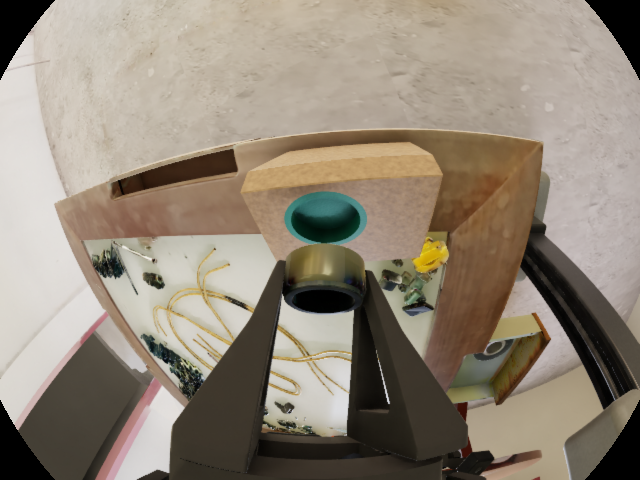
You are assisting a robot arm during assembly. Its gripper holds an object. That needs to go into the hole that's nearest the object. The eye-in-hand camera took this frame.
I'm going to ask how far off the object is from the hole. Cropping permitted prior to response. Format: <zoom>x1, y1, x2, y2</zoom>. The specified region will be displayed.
<zoom>220, 150, 440, 370</zoom>
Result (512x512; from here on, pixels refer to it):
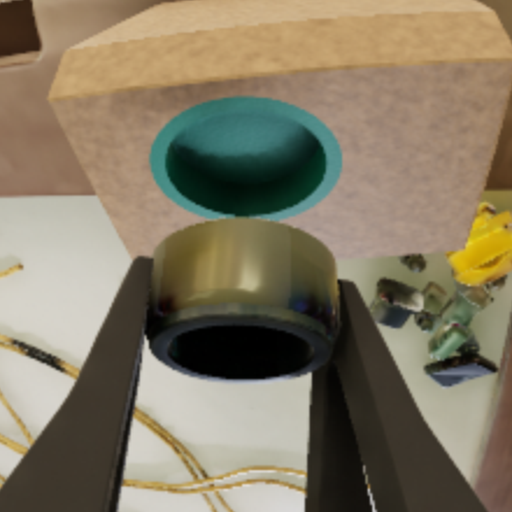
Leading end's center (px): [243, 268]
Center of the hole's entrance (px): [245, 168]
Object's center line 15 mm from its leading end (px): [240, 340]
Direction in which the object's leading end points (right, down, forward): [0.04, -0.80, 0.59]
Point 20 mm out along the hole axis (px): [245, 241]
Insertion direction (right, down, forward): [0.02, -0.80, 0.60]
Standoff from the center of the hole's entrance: 30 mm
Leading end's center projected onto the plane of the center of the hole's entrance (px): [244, 152]

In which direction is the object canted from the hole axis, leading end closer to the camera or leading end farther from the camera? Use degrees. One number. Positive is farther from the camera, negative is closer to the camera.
0

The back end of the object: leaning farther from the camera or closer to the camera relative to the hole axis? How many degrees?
0°

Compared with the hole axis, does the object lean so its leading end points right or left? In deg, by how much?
Right, 1°

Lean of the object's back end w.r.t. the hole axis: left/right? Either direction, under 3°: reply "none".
none

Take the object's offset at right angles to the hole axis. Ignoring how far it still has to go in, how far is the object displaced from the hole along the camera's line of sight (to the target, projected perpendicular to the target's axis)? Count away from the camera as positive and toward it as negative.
-6 mm

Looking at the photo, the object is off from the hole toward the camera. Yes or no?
Yes

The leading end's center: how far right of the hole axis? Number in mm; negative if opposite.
0
